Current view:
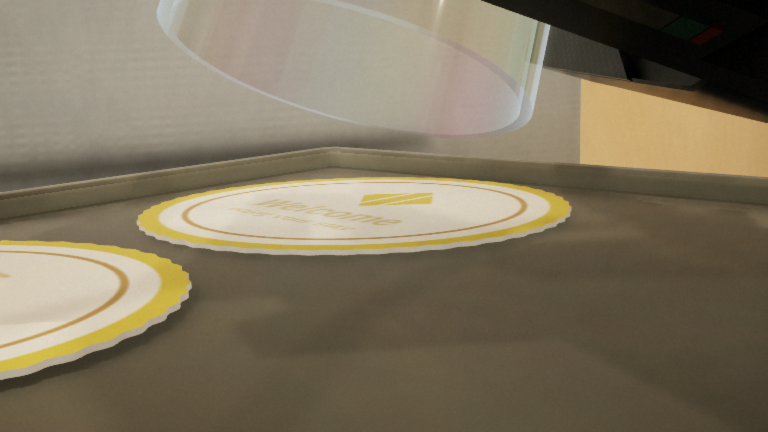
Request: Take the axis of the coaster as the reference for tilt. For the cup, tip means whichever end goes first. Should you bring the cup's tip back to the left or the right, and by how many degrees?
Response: The right, 16°
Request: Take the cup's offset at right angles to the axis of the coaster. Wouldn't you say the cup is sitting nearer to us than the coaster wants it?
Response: No
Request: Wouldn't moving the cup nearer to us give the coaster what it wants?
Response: Yes
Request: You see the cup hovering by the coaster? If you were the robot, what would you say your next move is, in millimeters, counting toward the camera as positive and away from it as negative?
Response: +3.0 mm
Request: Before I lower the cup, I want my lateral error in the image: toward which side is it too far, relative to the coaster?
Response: The left.
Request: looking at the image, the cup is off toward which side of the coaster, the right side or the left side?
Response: the left side
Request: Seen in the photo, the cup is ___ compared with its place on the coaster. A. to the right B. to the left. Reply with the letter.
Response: B
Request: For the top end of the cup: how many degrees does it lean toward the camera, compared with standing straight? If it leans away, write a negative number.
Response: -20°
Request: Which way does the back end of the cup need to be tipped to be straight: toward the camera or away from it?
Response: The back end needs to be tipped toward the camera.
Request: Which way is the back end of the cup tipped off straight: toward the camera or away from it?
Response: The back end is tipped away from the camera.
